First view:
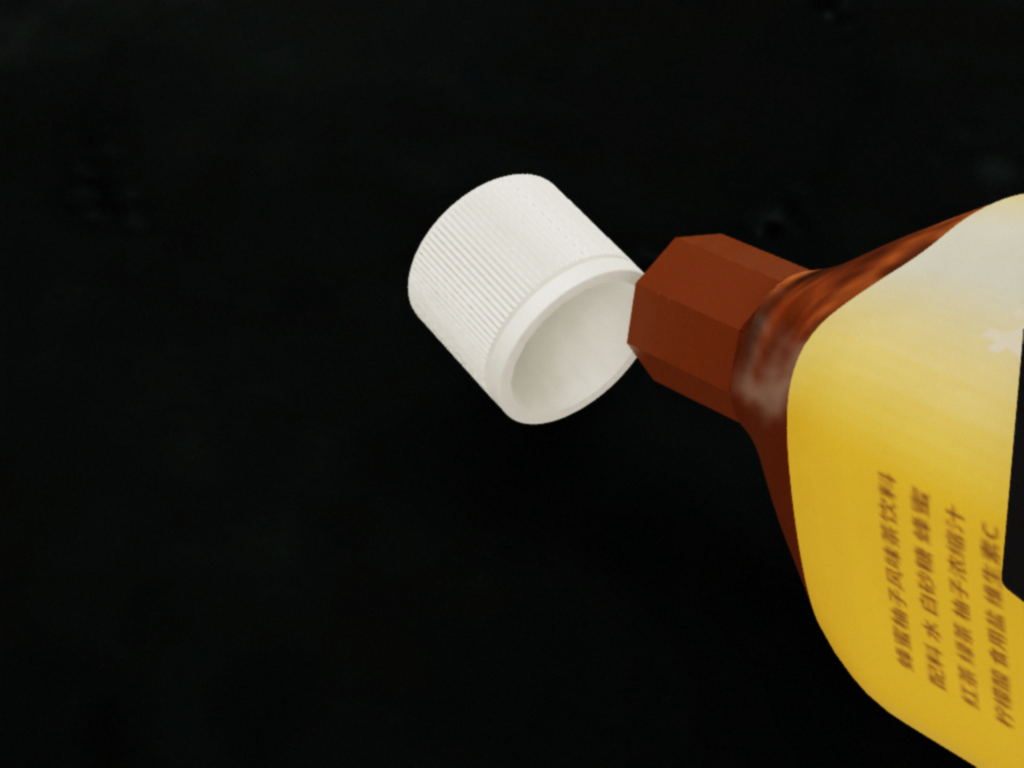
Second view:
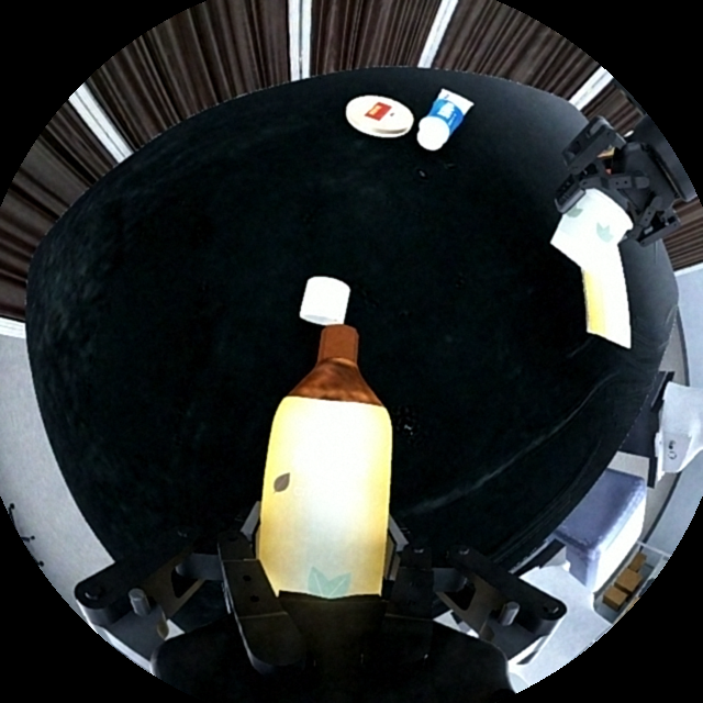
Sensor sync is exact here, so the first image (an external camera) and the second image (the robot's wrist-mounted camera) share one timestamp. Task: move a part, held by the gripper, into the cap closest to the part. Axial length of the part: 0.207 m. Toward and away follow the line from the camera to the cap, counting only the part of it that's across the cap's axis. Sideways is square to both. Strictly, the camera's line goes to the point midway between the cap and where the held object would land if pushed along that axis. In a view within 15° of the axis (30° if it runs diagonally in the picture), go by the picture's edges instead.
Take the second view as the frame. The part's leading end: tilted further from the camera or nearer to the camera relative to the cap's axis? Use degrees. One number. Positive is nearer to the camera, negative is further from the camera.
-20
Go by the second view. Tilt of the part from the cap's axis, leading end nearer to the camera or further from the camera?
Further
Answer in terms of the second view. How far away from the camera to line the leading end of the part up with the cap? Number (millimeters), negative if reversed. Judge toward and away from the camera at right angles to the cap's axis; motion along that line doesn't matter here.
+7.2
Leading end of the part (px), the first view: (687, 306)
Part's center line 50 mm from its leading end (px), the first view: (943, 422)
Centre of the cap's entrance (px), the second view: (321, 320)
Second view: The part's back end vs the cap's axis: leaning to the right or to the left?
Right
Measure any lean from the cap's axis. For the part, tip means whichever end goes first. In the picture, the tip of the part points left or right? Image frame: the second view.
left
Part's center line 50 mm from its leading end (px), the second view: (332, 411)
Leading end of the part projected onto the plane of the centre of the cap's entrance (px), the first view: (657, 278)
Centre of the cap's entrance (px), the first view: (579, 348)
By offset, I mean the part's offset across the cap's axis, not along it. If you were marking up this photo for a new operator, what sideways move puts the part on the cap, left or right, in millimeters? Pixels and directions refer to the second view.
Left, 13.8 mm
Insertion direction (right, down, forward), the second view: [0.19, -0.98, 0.11]
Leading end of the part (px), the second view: (340, 333)
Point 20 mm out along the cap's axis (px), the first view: (662, 434)
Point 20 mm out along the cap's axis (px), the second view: (314, 350)
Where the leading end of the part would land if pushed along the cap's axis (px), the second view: (342, 322)
